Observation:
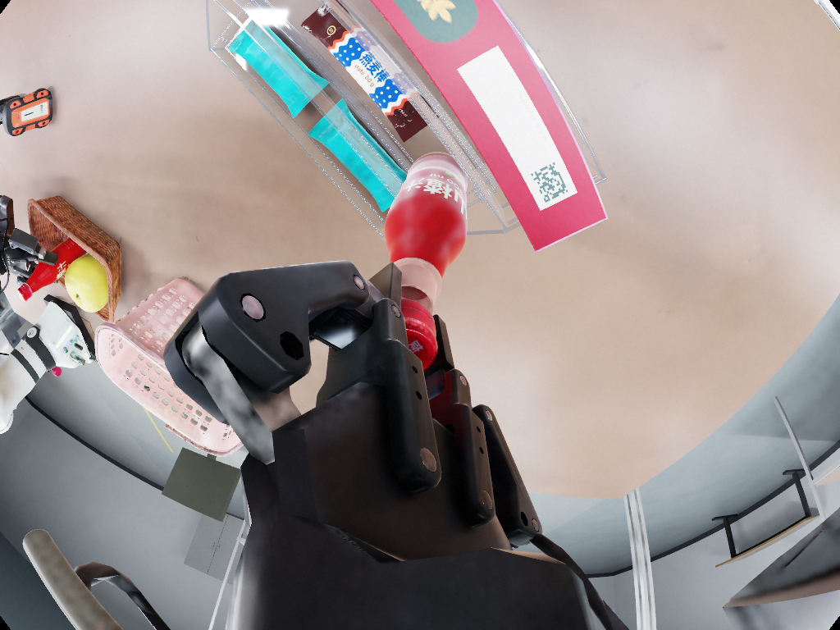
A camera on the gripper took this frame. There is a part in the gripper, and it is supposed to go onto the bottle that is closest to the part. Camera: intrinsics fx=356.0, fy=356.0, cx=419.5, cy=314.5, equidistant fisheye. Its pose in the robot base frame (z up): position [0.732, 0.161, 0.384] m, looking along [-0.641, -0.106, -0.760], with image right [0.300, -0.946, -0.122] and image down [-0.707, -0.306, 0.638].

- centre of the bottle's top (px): (407, 305)
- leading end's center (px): (402, 326)
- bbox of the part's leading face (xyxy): [370, 298, 434, 351]
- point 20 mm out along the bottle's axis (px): (400, 335)
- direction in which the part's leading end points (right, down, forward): [-0.03, -0.55, 0.84]
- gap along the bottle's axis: 11.3 mm
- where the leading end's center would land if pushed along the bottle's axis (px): (406, 309)
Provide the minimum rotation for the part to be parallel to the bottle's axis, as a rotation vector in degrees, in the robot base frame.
[-6, -9, 0]
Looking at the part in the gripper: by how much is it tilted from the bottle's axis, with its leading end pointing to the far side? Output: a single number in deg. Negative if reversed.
8.5
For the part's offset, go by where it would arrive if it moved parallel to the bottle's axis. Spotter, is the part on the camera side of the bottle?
No
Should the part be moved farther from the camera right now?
No
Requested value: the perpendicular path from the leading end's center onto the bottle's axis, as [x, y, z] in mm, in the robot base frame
[2.6, 0.0, 0.0]
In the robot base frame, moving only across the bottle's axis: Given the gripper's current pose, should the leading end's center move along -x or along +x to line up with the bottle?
+x
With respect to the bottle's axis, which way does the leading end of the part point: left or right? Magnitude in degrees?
7.3° left
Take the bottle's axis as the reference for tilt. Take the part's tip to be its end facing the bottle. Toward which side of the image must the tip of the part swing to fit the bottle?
Right
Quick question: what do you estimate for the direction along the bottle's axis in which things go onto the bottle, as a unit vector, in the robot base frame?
[0.00, 0.00, -1.00]
